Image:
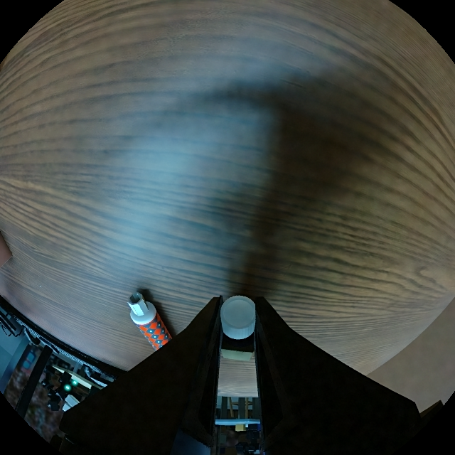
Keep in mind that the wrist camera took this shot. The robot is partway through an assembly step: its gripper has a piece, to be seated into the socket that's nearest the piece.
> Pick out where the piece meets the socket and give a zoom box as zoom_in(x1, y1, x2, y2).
zoom_in(190, 280, 290, 380)
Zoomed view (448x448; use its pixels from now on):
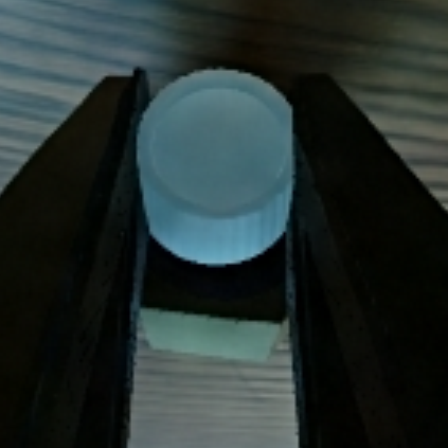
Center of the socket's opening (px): (224, 207)
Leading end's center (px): (217, 189)
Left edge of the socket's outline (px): (145, 204)
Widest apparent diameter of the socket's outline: 158 px
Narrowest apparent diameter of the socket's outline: 142 px
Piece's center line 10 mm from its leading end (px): (218, 163)
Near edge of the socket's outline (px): (221, 281)
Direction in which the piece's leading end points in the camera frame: [0.04, 0.69, 0.72]
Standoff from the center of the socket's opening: 6.0 mm
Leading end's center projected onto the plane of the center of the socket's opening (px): (216, 206)
